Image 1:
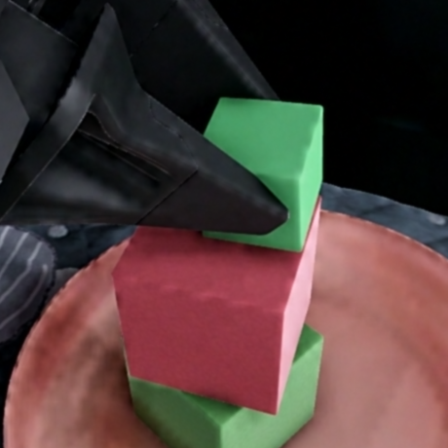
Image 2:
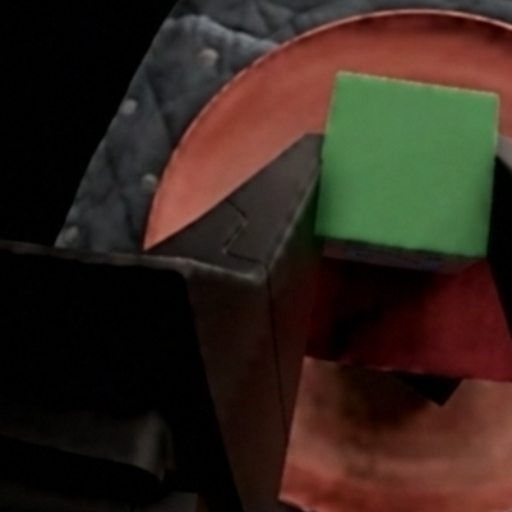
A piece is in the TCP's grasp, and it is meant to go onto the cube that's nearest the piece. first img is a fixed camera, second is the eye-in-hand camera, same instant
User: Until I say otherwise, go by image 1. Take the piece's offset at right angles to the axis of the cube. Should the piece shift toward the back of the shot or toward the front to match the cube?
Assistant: Toward the front
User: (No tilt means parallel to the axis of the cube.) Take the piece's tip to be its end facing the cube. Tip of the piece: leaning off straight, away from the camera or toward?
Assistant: Away
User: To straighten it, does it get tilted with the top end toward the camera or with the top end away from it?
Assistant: Top away
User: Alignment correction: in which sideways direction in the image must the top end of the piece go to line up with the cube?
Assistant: Right
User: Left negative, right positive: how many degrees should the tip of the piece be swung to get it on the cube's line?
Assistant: -5°
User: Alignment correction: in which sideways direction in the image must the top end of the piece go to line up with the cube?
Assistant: Right
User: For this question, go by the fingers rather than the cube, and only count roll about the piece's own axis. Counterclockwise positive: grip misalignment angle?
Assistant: -9°
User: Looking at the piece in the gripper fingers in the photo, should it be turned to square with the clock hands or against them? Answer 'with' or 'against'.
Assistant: against
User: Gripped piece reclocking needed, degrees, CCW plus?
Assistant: +9°
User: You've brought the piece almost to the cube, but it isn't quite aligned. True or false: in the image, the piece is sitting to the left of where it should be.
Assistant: False
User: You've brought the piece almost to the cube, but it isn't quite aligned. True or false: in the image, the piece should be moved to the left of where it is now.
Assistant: True
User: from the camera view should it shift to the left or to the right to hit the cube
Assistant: to the left
